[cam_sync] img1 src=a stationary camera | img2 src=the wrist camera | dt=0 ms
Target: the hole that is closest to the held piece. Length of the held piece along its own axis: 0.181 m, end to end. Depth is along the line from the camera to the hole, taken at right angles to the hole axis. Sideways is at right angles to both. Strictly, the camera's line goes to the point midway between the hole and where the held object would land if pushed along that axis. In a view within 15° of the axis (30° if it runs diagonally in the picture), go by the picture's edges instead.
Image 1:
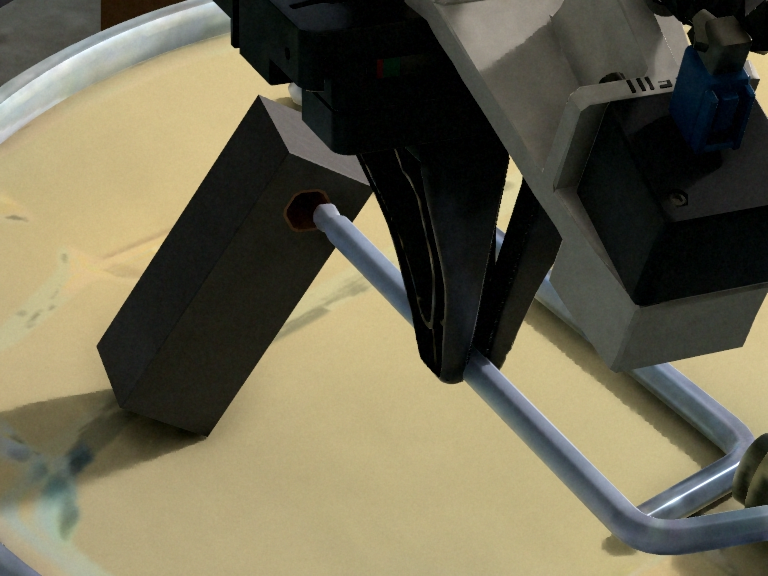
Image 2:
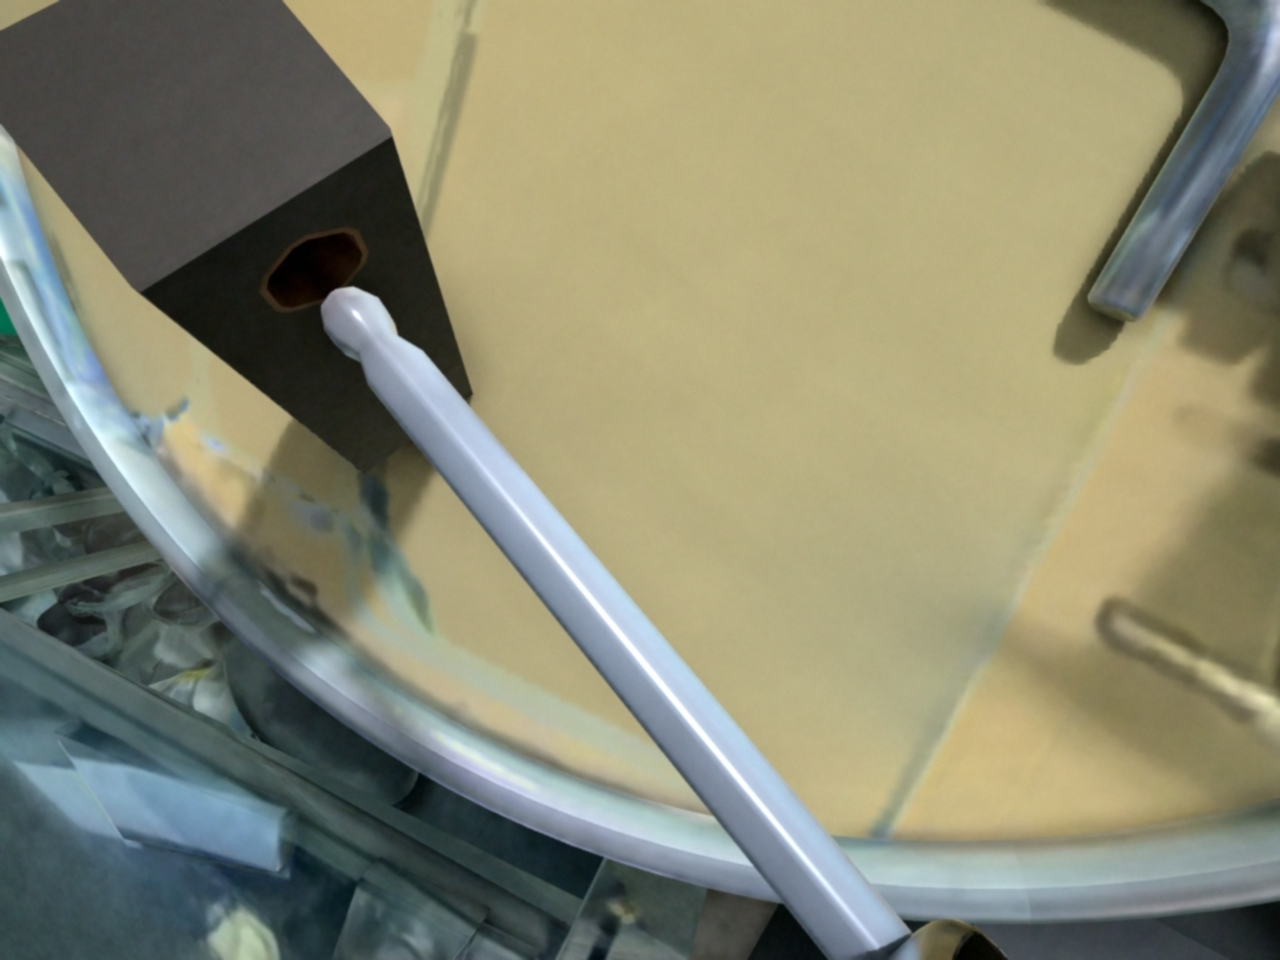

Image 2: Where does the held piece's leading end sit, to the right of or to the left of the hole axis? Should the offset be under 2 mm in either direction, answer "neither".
neither
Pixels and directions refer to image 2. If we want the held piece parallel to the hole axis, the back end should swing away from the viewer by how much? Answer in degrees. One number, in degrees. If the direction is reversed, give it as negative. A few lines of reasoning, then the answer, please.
If it were straight, the held piece would be seen about 63° from end-on
It's seen about 52° from end-on
Its back end leans 63 - 52 = 11° toward the viewer, so its leading end points away from the viewer
Answer: +11
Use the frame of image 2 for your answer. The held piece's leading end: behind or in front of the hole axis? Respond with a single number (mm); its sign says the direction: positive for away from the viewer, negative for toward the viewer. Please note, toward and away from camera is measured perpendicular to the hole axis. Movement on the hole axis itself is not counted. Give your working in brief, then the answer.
Image 2: leading end at [342, 304], hole at [316, 271]
Image 1: leading end at [322, 212], hole at [308, 210]
Let g be the gap along the axis, d the offset away from image 2's camera, and s the offset to the right in image 2
s ≈ -0.1 mm
In image 2 it looks 4.0 mm out along the axis: 0.87 g + 0.5 d = 4.0
In image 1 it looks 2.9 mm across the axis (right is positive): -0.79 d + 0.61 s = 2.9
Solving: g = 6.8 mm, d = -3.7 mm
Answer: -3.7
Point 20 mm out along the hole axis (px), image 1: [330, 252]
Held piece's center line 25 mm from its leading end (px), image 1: [359, 250]
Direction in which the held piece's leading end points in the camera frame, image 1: [-0.39, -0.40, 0.83]
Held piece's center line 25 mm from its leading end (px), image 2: [482, 473]
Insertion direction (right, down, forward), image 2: [-0.64, -0.76, 0.06]
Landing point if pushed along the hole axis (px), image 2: [303, 256]
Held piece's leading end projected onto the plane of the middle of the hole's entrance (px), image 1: [314, 198]
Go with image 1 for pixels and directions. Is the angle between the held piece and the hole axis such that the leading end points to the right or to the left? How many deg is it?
9° left
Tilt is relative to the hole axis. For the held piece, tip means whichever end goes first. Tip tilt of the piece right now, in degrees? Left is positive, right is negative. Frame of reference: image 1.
+9°
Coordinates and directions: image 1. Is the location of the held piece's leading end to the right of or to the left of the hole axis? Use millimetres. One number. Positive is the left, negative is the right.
-2.9
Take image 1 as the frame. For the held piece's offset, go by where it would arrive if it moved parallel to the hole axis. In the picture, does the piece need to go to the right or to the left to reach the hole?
It needs to go to the left.
